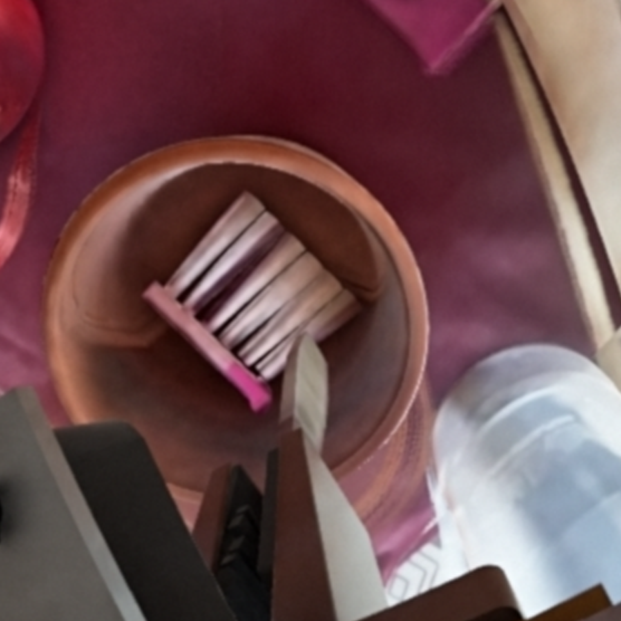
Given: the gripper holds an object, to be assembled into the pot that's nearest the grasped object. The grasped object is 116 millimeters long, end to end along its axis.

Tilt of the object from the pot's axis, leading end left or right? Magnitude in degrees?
right, 3°
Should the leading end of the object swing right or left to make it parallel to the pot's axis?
left
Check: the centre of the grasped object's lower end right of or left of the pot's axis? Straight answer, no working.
right
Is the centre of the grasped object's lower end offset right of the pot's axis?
yes
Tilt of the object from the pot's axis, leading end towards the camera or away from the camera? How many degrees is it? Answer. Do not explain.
away, 2°
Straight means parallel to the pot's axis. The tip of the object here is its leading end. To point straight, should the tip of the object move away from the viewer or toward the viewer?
toward
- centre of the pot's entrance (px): (228, 341)
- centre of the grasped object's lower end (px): (312, 349)
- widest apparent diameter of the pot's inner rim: 355 px
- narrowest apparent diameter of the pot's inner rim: 333 px
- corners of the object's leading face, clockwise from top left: (296, 335), (307, 329), (327, 364), (317, 369)
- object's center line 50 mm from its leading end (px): (304, 412)
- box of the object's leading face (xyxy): [296, 329, 327, 369]
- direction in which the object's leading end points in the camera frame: [0.06, -0.37, 0.93]
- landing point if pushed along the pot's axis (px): (312, 343)
